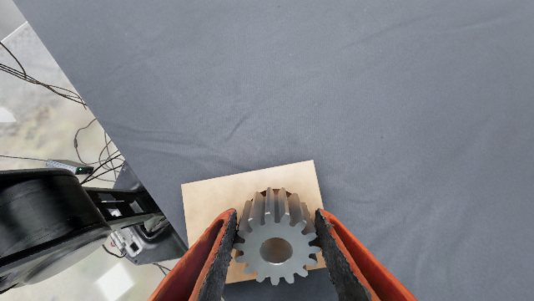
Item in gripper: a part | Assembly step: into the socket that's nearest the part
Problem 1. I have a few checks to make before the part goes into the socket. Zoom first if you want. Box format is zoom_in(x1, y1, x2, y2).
zoom_in(220, 140, 350, 270)
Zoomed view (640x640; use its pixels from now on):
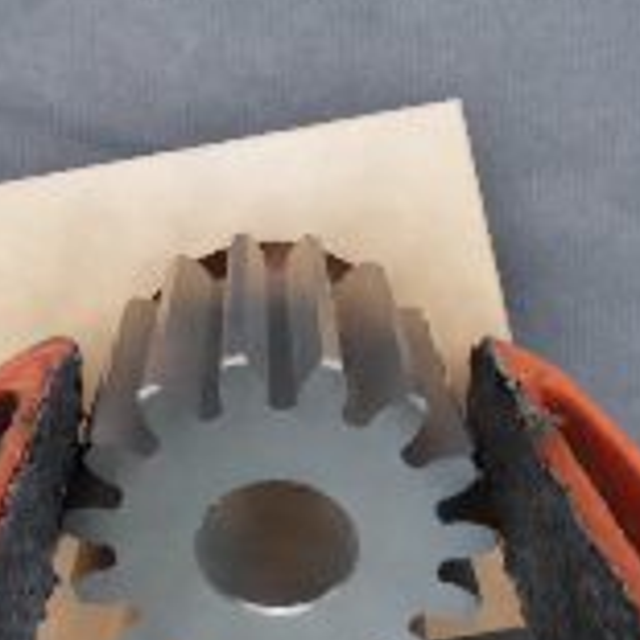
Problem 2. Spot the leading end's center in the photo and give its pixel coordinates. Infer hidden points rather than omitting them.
[271, 380]
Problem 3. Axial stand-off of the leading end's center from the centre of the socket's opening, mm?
10.1 mm
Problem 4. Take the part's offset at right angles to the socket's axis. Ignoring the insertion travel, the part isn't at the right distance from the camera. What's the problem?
It's too close to the camera.
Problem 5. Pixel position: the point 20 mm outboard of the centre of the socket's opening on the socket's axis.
[272, 458]
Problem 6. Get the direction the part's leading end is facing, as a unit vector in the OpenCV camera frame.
[0.03, -0.24, 0.97]
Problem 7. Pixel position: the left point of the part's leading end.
[106, 380]
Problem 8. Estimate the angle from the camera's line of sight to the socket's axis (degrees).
18
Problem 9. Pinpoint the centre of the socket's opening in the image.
[271, 398]
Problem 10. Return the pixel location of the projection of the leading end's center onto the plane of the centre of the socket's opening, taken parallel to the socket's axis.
[271, 357]
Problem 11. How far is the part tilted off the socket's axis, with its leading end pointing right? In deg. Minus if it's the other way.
-1
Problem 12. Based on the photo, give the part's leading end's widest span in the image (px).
330
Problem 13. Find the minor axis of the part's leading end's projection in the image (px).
286
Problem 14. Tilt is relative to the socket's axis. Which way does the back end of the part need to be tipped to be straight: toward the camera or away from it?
The back end needs to be tipped toward the camera.
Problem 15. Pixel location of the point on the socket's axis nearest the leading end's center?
[271, 425]
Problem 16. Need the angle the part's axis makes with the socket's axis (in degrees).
19
